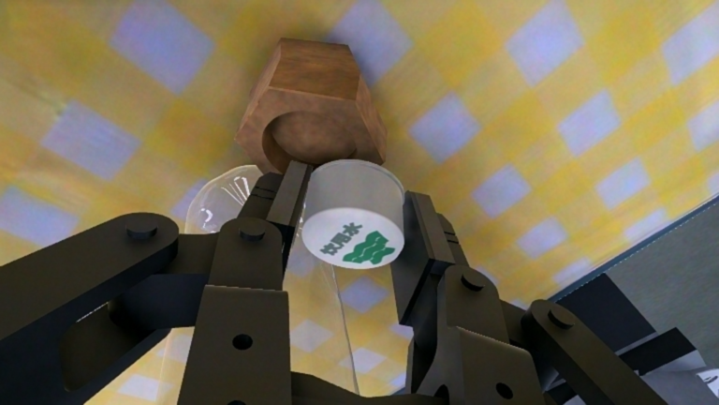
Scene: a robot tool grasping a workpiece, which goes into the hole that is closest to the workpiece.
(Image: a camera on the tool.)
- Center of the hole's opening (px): (309, 151)
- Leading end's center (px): (354, 194)
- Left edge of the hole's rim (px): (261, 141)
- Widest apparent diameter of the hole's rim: 98 px
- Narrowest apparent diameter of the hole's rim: 70 px
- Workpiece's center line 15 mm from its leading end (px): (349, 233)
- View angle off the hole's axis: 44 deg
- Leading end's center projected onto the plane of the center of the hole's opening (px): (359, 161)
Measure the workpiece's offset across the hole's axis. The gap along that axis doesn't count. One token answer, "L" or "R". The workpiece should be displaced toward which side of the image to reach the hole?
L
